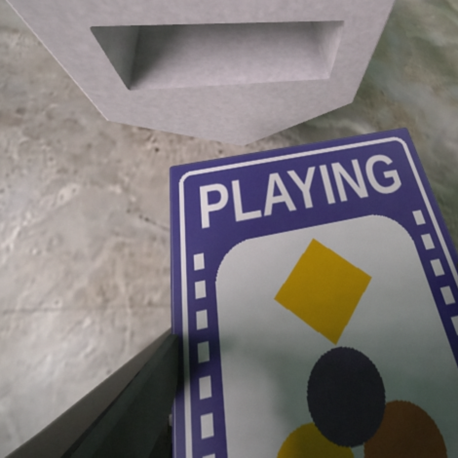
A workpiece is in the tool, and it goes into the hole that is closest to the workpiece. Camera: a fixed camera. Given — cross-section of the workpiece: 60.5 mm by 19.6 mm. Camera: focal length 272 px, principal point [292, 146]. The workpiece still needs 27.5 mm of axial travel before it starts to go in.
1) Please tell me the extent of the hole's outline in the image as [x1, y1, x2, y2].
[87, 20, 346, 90]
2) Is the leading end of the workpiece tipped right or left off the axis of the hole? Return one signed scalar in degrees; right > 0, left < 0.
-2
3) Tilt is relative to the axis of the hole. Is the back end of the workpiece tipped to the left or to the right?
right
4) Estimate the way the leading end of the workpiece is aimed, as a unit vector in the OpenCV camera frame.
[-0.19, -0.90, 0.39]
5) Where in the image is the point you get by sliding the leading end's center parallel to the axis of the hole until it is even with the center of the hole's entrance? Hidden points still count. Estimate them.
[278, 85]
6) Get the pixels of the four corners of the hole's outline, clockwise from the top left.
[87, 26], [346, 20], [329, 78], [128, 90]
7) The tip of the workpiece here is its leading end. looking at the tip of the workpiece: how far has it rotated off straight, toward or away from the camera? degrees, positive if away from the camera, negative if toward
-6°
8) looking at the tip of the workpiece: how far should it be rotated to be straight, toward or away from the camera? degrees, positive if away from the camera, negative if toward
+6°
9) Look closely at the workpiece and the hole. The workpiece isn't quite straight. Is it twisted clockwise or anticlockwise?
anticlockwise
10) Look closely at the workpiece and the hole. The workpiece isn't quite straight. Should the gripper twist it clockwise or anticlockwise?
clockwise
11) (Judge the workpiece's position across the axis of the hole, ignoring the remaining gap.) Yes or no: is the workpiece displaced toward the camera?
No
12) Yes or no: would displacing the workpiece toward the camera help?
Yes
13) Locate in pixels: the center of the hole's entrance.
[231, 57]
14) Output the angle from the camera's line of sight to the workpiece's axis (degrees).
70
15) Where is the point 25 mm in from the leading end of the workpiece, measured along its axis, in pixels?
[311, 252]
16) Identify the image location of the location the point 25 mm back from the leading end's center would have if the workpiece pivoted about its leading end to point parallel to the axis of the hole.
[309, 252]
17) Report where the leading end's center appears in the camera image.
[292, 158]
